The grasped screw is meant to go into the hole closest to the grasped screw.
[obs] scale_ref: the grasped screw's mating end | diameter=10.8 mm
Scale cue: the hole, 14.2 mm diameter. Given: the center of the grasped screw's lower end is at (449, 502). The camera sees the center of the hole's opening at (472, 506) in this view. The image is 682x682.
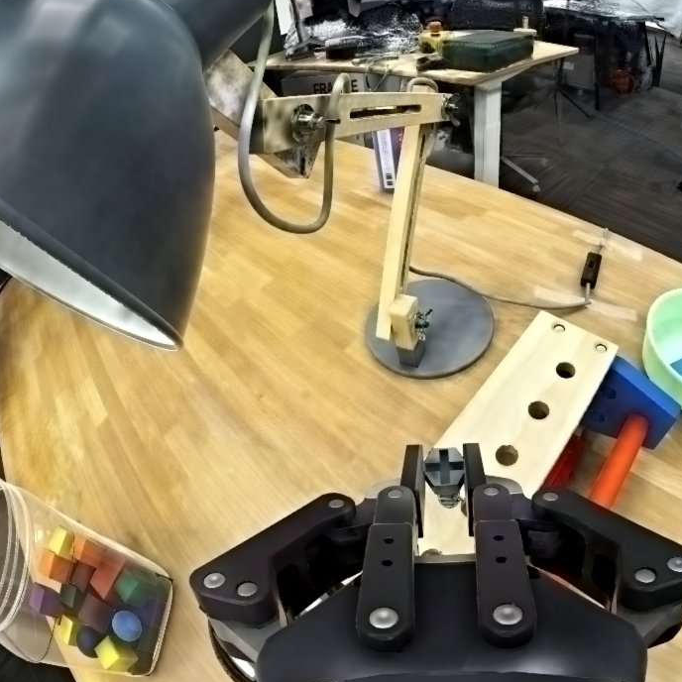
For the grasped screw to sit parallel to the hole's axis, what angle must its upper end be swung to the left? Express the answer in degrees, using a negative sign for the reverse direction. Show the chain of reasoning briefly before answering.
Bottom at (449, 502)
50 mm back along its center line: (444, 467)
If it were straight, that would be at (443, 464)
The difference has a component of 1.5 px to the right
At about 2.43 px/mm, that's 1.5 / 2.43 = 0.6 mm
Its upper end leans asin(0.6 / 50) = 1° that way, so its bottom points to the left
Answer: 1
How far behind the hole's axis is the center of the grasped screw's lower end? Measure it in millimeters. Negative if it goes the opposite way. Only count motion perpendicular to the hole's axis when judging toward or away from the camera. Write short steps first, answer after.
Bottom at (449, 502), hole at (472, 506)
Gap along the axis ≈ 32.6 mm
Pushed straight in, it lands at (452, 518)
Its miss has a component of 10.4 px toward the viewer
Scale that way ≈ 1.59 px/mm
Offset = 10.4 / 1.59 = 6.5 mm
Answer: -6.5
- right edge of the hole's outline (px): (484, 505)
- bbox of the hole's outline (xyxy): [460, 495, 484, 518]
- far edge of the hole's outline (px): (471, 495)
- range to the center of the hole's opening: 25.7 cm
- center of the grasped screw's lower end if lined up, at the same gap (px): (472, 488)
